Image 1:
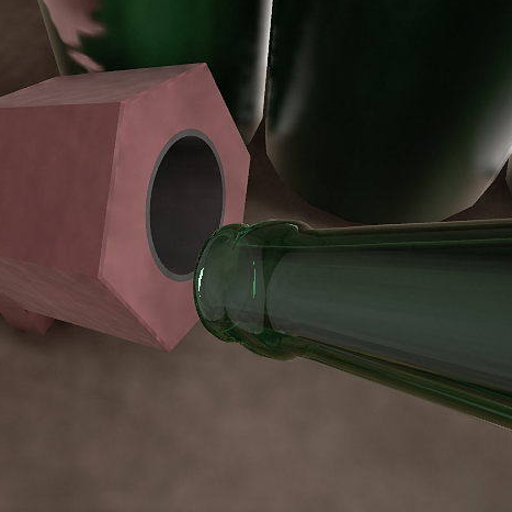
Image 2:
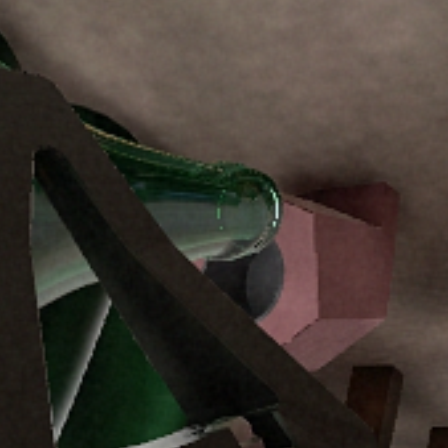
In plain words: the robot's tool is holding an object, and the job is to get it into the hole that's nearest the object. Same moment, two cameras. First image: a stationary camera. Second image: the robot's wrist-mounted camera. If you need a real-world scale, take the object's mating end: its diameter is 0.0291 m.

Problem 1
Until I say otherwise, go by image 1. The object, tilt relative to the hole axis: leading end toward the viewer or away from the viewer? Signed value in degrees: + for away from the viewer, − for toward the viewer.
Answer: 8

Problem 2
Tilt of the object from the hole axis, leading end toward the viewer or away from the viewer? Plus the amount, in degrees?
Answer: away, 8 degrees

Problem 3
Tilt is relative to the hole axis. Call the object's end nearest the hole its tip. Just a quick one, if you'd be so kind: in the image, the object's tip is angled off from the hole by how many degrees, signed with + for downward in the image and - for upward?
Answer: +2°

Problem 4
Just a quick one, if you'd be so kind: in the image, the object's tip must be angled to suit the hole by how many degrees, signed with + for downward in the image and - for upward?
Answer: -2°

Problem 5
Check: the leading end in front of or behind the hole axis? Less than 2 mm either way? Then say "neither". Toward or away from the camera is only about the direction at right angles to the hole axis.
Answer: behind

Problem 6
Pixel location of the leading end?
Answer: (225, 280)

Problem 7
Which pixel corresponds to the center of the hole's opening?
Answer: (189, 205)

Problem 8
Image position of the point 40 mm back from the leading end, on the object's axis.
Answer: (417, 308)

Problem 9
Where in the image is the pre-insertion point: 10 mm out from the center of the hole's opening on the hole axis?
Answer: (232, 209)

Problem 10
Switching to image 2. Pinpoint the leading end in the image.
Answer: (249, 211)

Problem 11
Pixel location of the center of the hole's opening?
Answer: (240, 277)

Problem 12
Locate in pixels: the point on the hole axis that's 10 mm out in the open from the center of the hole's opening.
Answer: (220, 275)

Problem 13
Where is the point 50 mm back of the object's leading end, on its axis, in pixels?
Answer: (138, 209)

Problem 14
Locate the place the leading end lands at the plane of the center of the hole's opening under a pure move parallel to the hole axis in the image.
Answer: (256, 212)

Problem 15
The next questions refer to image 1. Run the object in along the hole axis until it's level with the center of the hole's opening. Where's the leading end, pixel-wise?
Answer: (211, 278)

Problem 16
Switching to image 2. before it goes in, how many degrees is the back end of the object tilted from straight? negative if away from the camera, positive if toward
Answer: +4°

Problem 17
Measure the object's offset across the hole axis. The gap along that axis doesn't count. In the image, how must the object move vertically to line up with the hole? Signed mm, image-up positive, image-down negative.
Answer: -21 mm

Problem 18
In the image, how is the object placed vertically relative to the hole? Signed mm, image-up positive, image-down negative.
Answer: +21 mm
